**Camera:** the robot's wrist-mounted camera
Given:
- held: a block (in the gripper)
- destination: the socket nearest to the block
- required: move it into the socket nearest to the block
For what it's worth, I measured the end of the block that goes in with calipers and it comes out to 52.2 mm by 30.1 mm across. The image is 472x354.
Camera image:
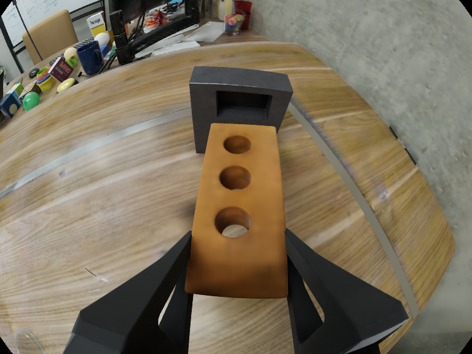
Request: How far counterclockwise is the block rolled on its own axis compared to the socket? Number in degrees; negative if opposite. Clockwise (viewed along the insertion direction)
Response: 5

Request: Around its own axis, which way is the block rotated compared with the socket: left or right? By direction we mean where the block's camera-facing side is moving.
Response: Left

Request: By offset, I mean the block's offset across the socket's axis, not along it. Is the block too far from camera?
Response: No

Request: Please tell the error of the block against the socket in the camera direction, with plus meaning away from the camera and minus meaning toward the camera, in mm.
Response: -9.0 mm

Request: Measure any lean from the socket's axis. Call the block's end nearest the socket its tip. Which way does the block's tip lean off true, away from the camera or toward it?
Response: Away

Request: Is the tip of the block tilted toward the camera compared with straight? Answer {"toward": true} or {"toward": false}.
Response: {"toward": false}

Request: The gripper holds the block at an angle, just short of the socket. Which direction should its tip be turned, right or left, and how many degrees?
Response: Left, 3 degrees

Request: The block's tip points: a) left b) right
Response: b

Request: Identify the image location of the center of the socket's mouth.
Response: (243, 106)

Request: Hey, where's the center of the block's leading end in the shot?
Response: (243, 137)

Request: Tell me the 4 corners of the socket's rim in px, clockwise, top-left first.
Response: (215, 90), (274, 95), (267, 120), (215, 116)

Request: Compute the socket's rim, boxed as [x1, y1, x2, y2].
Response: [215, 90, 274, 120]

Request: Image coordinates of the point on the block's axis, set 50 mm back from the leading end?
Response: (241, 190)

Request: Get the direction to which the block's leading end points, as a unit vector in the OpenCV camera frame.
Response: [0.06, -0.82, 0.56]

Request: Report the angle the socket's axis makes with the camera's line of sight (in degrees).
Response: 40 degrees

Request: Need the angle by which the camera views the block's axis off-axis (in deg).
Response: 44 degrees

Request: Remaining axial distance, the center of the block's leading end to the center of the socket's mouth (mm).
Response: 50.7 mm

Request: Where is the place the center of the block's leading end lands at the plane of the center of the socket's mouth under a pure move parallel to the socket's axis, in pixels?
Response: (242, 99)

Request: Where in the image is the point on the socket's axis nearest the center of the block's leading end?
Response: (245, 144)
